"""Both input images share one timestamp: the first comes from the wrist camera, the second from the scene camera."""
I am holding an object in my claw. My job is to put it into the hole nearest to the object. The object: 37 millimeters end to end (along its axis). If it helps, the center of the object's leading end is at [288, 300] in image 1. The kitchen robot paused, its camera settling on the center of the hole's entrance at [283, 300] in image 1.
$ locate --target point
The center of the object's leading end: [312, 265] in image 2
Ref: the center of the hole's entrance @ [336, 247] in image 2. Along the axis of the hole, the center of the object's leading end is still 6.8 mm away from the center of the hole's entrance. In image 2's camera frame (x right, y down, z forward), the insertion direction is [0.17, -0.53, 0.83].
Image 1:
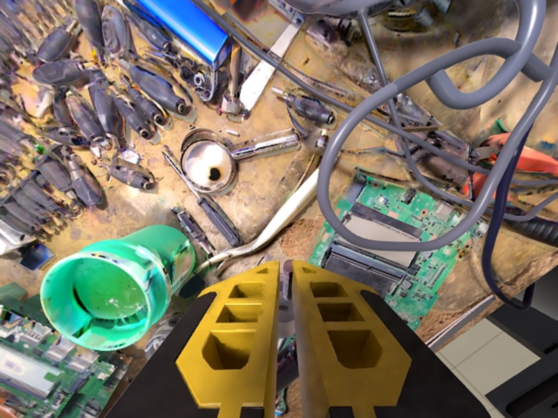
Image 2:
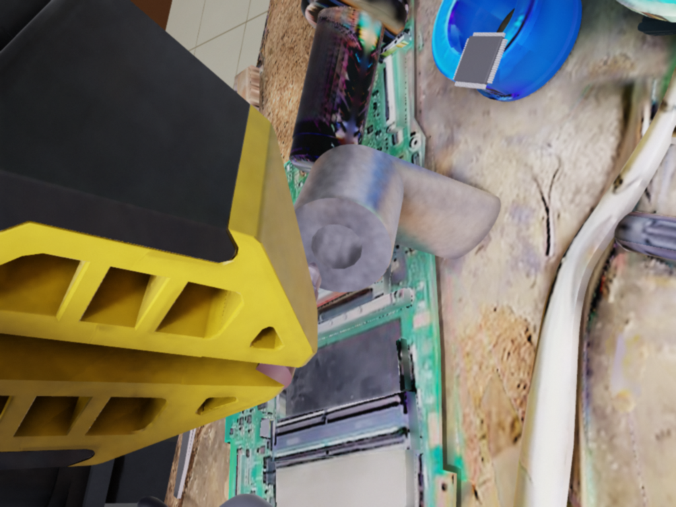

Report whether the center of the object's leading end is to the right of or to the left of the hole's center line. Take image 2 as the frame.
left
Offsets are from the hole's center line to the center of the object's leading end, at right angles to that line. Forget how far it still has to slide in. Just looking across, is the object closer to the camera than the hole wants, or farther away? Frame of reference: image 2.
farther away
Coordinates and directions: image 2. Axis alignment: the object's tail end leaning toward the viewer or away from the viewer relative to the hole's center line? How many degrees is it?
toward, 1 degree
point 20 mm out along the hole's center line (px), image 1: [284, 284]
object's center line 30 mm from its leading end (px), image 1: [290, 273]
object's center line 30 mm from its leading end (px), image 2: [281, 351]
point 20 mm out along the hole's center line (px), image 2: [319, 298]
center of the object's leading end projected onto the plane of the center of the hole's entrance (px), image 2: [318, 249]
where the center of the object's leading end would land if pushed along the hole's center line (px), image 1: [288, 304]
